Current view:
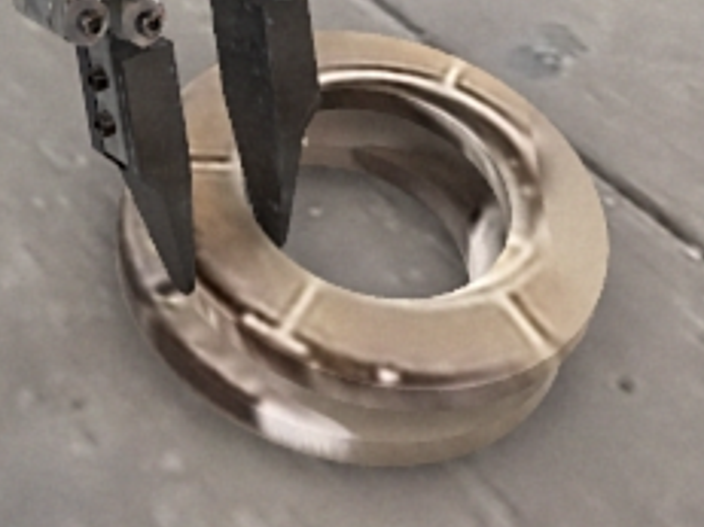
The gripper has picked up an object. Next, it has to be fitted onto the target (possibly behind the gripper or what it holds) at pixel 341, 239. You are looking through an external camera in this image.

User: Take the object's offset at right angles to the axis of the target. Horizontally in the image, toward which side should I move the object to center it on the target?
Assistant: The left.
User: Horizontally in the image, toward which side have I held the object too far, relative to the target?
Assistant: The right.
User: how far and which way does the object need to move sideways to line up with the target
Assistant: 5.0 mm left
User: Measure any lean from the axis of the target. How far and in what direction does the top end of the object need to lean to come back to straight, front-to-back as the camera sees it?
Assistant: 4° away from the camera
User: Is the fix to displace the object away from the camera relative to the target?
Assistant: No
